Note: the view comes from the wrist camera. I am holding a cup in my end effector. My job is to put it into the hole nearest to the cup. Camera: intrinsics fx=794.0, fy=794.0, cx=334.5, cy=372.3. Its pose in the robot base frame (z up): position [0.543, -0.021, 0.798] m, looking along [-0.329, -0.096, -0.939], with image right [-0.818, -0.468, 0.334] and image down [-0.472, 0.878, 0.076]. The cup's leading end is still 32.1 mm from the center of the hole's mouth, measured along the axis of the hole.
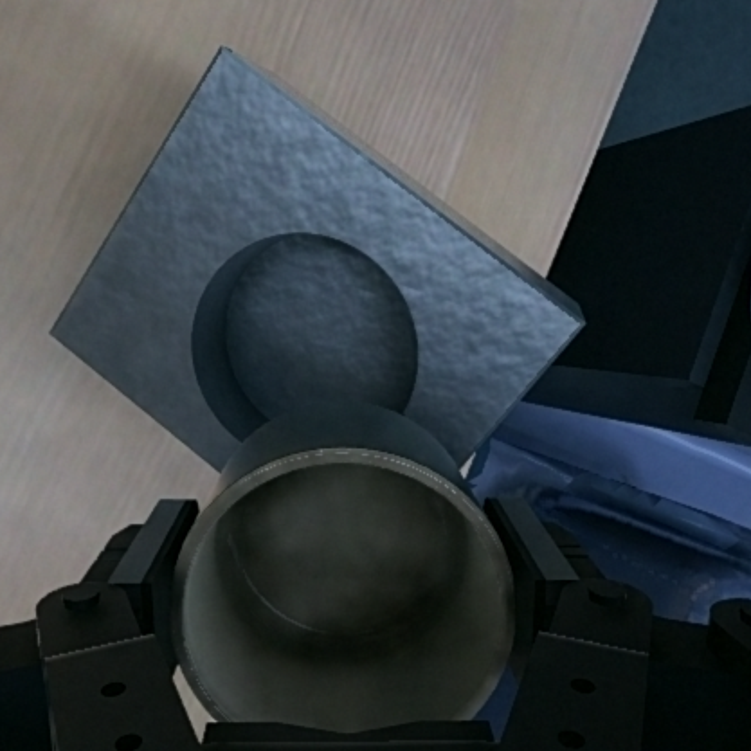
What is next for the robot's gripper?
Swing the cup's rear end 14° to the left, pivoting on its leading end. Move the cup 18.1 mm to the left and 31.1 mm toward the top of the picture. Then slide it straight in.
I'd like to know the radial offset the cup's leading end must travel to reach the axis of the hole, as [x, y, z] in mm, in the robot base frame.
[29.7, -19.2, -6.5]
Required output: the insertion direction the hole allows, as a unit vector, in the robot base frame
[-0.42, -0.38, -0.82]
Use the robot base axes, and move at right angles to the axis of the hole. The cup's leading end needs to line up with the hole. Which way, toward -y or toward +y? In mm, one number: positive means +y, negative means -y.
-19.2
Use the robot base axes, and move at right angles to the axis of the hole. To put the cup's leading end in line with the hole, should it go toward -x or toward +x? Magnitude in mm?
29.7 mm +x
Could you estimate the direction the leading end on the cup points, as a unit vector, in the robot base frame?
[-0.24, -0.25, -0.94]
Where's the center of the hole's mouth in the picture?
(300, 352)
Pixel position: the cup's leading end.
(340, 528)
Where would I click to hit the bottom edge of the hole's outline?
(301, 466)
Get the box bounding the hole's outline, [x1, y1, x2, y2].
[192, 233, 418, 466]
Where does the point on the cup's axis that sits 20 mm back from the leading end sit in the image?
(341, 568)
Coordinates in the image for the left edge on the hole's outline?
(191, 347)
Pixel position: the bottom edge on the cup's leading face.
(340, 650)
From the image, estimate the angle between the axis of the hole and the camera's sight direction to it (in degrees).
19
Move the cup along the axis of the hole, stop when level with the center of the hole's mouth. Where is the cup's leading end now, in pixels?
(371, 479)
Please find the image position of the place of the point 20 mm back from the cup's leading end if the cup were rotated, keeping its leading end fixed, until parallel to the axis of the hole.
(314, 569)
